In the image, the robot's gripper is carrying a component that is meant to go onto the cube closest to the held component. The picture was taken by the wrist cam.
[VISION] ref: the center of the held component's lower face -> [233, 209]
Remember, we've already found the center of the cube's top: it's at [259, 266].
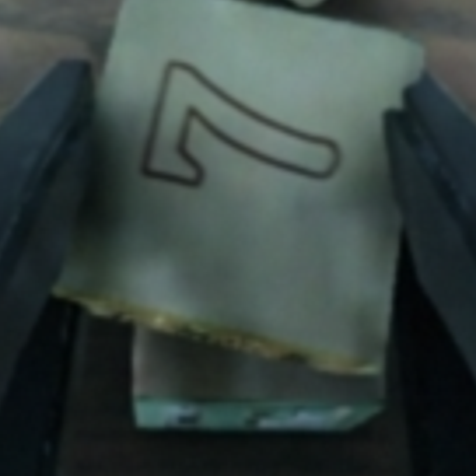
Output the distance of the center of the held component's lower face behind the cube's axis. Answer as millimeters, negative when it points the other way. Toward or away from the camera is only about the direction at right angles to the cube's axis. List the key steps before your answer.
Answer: Leading end at [233, 209], cube at [259, 266]
Gap along the axis ≈ 4.1 mm
Pushed straight on, it lands at [231, 219]
Its miss has a component of 35.7 px away from the viewer
Scale that way ≈ 8.11 px/mm
Offset = 35.7 / 8.11 = 4.4 mm
Final answer: 4.4
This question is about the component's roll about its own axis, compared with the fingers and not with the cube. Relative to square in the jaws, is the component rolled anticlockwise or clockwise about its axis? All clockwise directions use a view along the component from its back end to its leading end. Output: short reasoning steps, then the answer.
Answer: Across its leading end, its midline runs from [115, 181] to [355, 237]
Square in the fingers, that would run from [111, 204] to [356, 213]
So it's rolled about 11° clockwise
Final answer: clockwise
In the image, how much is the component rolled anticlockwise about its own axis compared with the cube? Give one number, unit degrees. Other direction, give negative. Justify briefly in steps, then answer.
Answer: Across its leading end, its midline runs from [115, 181] to [355, 237]
Matched to the cube, that would run from [111, 208] to [356, 210]
So it's rolled about 12° clockwise
Final answer: -12
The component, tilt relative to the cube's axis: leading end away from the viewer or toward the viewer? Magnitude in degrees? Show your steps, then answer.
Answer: If it were straight, the component would be seen about 18° from end-on
It's seen about 9° from end-on
Its back end leans 18 - 9 = 9° toward the viewer, so its leading end points away from the viewer
Final answer: 9° away
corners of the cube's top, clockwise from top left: [145, 146], [365, 150], [390, 405], [136, 401]
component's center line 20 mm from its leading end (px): [240, 177]
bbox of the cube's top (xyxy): [136, 146, 390, 405]
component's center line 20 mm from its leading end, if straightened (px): [247, 150]
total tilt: 8°
